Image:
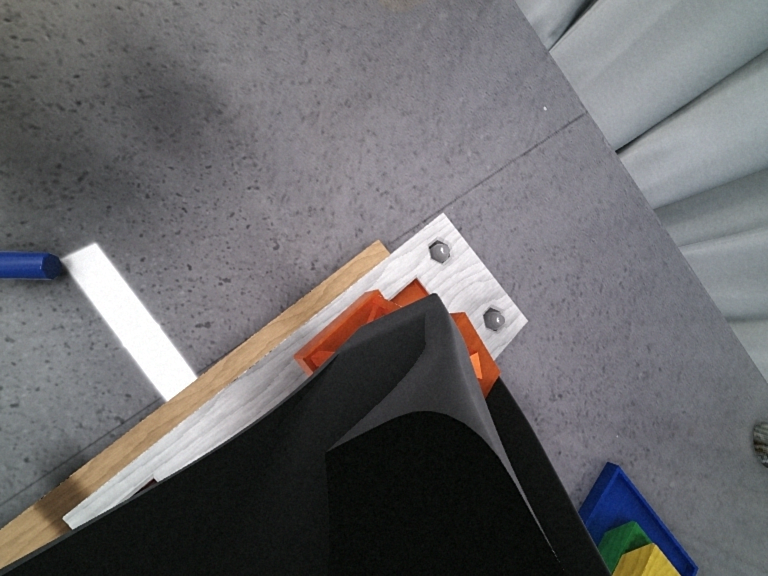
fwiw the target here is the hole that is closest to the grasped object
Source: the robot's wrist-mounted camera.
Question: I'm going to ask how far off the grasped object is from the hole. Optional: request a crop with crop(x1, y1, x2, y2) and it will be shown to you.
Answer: crop(110, 170, 490, 550)
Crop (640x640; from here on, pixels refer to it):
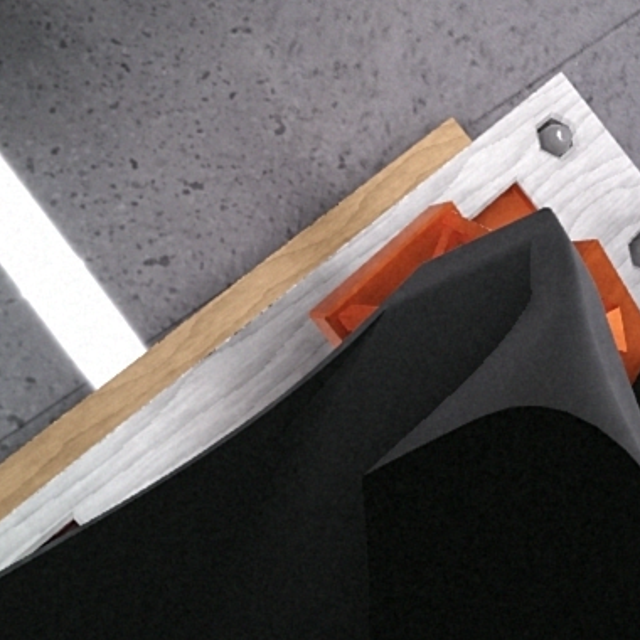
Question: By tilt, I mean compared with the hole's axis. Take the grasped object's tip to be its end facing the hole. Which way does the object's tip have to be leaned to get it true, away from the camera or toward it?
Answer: Away
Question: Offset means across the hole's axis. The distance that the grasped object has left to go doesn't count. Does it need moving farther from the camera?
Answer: Yes.
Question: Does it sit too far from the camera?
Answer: No.
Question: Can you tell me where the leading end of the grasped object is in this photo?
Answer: (420, 318)
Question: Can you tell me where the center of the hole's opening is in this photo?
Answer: (514, 280)
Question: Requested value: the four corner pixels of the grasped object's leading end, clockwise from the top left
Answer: (305, 313), (429, 204), (510, 322), (410, 444)
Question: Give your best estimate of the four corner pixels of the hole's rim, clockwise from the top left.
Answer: (408, 271), (518, 176), (608, 288), (509, 393)
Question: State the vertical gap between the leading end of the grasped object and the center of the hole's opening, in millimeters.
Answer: 7
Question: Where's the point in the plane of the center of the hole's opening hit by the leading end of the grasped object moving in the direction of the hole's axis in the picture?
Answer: (411, 317)
